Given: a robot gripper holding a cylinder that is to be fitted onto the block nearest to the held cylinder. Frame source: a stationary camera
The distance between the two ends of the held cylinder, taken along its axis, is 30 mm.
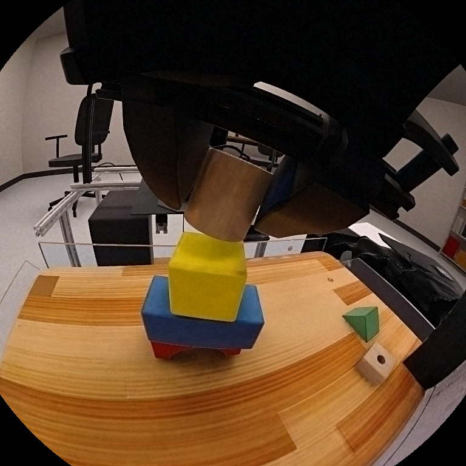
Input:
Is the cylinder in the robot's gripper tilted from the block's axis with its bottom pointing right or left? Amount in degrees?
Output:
Left, 14 deg

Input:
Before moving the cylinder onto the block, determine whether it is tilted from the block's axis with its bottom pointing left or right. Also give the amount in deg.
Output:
Left, 14 deg

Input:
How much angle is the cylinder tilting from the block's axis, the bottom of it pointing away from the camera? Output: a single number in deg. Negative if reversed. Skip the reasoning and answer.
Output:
-6

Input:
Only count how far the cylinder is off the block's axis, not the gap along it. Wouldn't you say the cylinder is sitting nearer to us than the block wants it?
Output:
No

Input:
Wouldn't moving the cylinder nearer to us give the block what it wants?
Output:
Yes

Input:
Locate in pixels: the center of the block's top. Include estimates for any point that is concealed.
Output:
(210, 249)

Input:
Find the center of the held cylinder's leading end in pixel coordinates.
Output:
(214, 225)

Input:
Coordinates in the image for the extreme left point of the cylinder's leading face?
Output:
(184, 213)

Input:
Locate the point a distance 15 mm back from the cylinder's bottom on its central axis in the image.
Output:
(227, 193)

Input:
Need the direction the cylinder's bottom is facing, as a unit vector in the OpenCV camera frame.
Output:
[-0.39, 0.86, 0.33]

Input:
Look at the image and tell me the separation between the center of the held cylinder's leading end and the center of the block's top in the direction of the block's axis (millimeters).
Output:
8.1 mm

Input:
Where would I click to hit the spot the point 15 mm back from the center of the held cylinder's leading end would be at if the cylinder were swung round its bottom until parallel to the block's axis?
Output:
(219, 192)
